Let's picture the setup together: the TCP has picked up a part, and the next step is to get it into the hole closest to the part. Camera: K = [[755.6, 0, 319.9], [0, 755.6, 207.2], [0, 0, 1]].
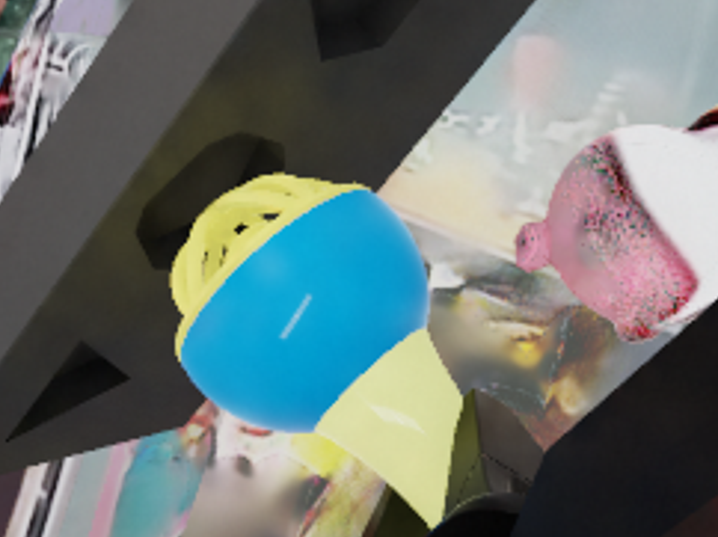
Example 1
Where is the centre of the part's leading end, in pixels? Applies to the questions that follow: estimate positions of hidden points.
[220, 211]
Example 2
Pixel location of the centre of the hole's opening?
[213, 203]
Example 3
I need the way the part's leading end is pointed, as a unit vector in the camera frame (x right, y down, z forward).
[-0.65, -0.68, 0.33]
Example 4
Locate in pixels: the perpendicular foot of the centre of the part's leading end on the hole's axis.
[238, 230]
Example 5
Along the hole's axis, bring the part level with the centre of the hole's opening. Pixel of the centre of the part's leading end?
[194, 182]
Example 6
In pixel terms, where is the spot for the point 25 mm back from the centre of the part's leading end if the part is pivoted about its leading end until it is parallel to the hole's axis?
[280, 277]
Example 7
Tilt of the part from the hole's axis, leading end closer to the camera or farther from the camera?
Closer
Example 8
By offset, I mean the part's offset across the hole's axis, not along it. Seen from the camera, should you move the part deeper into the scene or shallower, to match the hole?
Deeper
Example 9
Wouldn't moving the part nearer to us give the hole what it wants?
No
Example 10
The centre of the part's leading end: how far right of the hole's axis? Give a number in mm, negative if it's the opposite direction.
-0.1
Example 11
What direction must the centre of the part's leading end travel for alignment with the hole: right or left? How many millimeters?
0.1 mm right
